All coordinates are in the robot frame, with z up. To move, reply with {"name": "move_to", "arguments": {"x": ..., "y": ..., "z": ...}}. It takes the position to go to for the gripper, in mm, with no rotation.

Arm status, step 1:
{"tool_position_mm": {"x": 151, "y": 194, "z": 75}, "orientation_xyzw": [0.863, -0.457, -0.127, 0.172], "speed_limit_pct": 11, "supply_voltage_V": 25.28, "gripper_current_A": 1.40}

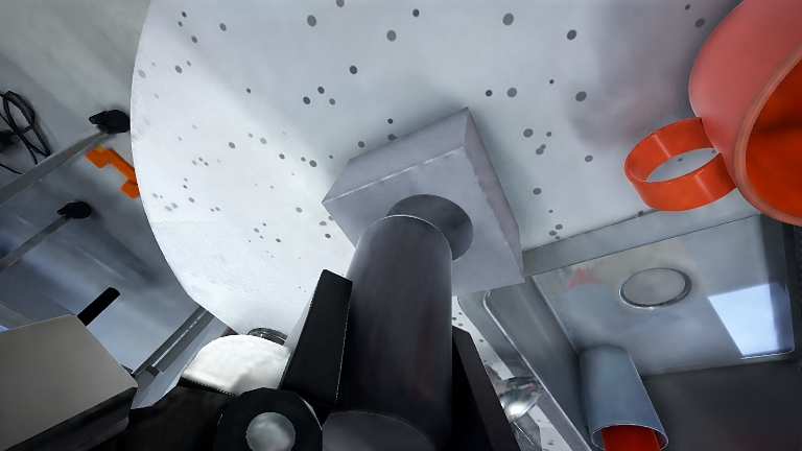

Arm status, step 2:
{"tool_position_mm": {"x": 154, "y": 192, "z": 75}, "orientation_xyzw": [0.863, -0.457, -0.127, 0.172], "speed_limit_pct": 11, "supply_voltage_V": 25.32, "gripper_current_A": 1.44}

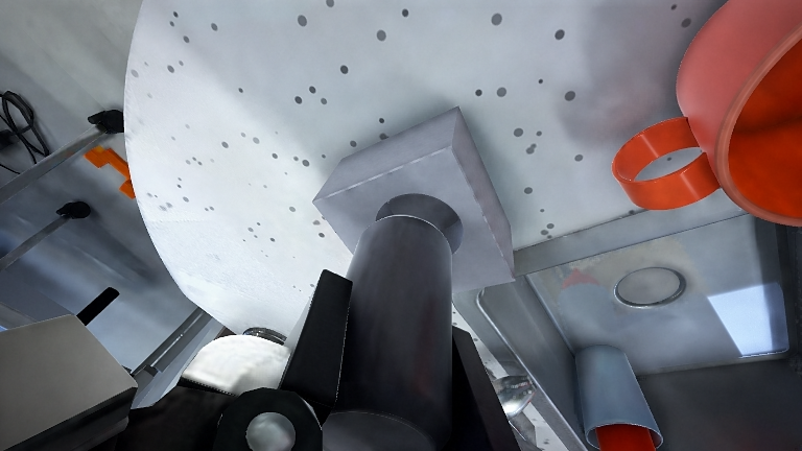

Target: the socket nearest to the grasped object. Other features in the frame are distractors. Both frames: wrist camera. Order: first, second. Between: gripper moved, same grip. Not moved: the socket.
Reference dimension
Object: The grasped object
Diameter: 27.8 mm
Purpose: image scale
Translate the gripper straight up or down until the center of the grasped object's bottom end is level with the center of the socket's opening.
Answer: {"name": "move_to", "arguments": {"x": 154, "y": 192, "z": 61}}
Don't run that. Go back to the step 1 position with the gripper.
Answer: {"name": "move_to", "arguments": {"x": 151, "y": 194, "z": 75}}
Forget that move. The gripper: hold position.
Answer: {"name": "move_to", "arguments": {"x": 154, "y": 192, "z": 75}}
